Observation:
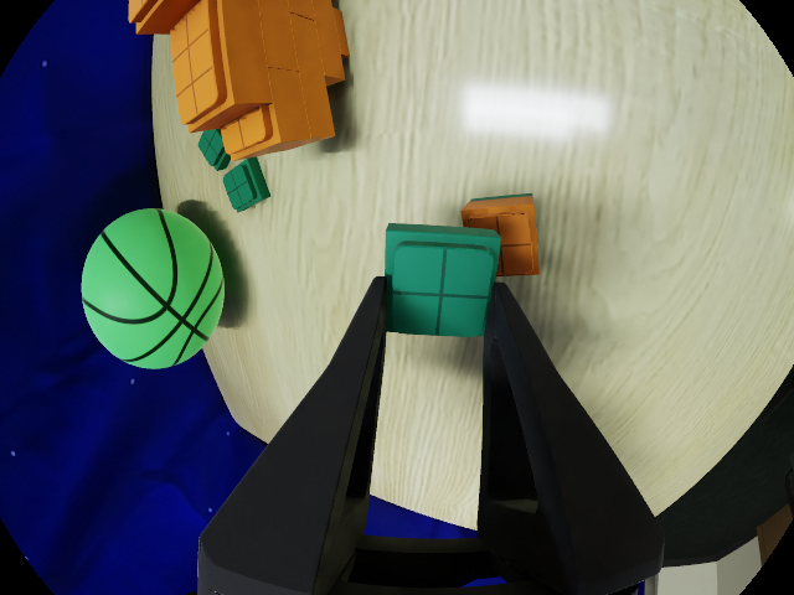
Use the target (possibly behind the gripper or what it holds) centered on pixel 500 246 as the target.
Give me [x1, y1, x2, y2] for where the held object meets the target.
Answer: [320, 140, 590, 410]
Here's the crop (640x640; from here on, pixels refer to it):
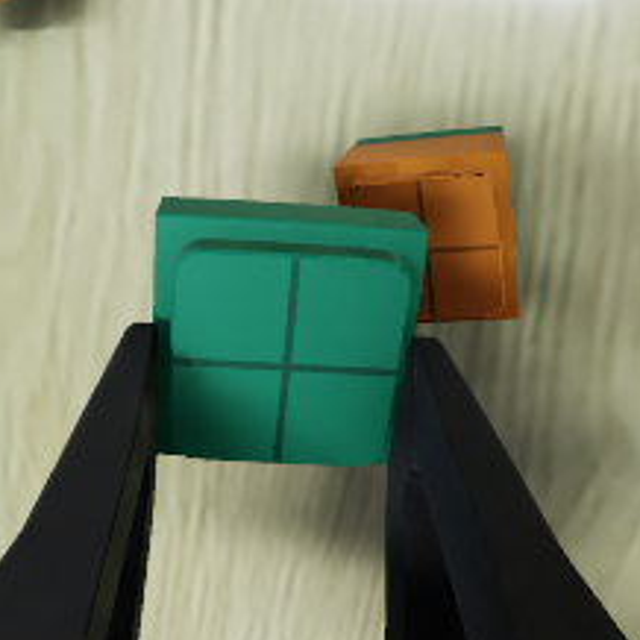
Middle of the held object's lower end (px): [279, 320]
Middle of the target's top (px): [426, 251]
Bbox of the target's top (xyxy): [342, 171, 506, 324]
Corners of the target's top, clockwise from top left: [342, 184], [494, 171], [506, 318], [363, 324]
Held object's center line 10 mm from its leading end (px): [284, 351]
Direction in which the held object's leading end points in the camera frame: [0.06, -0.44, 0.90]
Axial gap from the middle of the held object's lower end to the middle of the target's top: 40.8 mm
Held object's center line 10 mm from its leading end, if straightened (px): [256, 354]
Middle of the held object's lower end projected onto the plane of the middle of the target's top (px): [339, 229]
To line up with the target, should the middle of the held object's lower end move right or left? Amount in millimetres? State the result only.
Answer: 15.8 mm right
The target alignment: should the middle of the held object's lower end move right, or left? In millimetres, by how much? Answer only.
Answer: 15.8 mm right
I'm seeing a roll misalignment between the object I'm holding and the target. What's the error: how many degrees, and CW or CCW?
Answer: 15° CW
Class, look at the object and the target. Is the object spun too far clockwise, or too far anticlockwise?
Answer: clockwise
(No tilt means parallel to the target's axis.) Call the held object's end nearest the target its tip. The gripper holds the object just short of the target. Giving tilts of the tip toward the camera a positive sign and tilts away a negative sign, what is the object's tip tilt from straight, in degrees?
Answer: -10°
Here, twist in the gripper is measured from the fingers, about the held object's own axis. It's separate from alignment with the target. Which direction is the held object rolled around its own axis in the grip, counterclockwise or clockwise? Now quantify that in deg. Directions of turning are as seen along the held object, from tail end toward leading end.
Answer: 0 degrees
